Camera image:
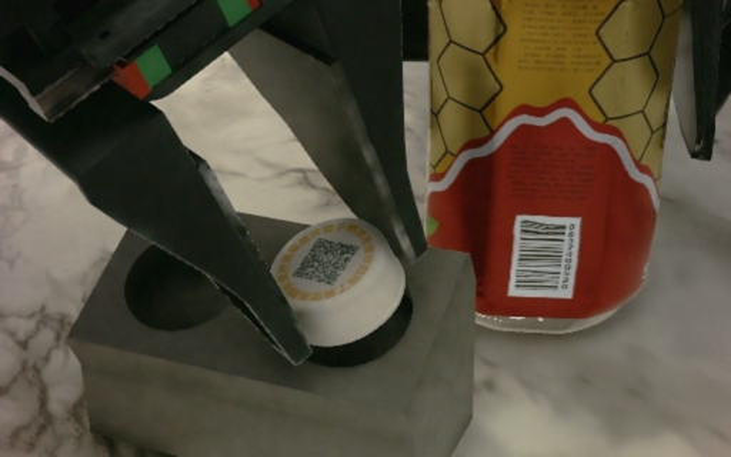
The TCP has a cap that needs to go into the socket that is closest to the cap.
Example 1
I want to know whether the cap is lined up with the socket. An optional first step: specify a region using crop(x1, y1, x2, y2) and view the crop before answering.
crop(220, 190, 470, 440)
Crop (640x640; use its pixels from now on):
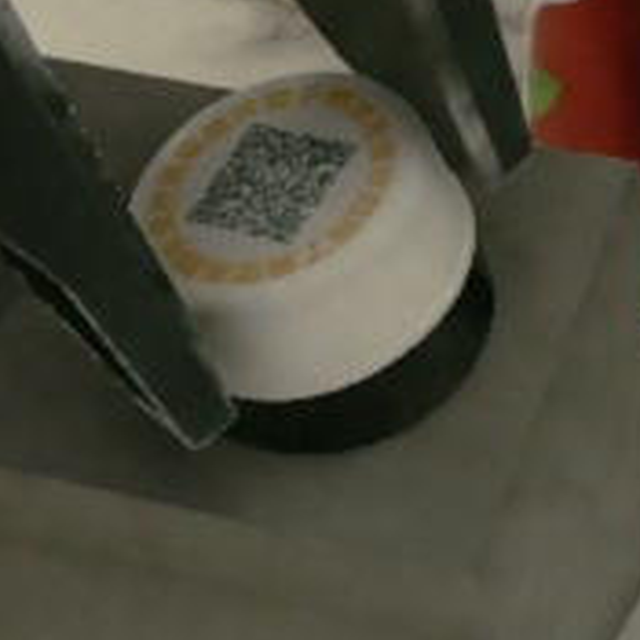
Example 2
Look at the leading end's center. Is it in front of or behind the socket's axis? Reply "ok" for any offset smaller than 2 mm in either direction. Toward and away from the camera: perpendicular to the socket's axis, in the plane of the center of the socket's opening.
ok
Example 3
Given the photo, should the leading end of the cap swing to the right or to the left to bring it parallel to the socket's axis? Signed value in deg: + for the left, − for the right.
6
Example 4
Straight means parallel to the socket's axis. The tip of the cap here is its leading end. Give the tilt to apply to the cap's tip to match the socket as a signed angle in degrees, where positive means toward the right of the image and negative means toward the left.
-6°
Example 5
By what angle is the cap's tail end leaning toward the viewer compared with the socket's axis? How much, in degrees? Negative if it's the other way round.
-9
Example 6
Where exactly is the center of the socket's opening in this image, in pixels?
(329,313)
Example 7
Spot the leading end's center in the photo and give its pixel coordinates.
(319,272)
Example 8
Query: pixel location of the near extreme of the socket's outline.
(375,443)
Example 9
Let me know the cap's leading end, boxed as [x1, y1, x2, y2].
[165, 149, 476, 403]
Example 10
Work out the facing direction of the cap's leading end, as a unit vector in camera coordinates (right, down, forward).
[0.34, 0.68, 0.66]
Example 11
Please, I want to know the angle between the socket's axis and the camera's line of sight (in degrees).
37°
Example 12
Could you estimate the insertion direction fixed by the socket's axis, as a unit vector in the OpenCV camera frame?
[0.19, 0.61, 0.77]
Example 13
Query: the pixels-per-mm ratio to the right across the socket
10.6
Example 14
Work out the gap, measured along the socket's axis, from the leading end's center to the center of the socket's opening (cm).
0.61 cm
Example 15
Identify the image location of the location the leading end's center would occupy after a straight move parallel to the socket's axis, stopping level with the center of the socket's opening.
(332,309)
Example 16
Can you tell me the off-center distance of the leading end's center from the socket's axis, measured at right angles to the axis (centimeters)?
0.05 cm
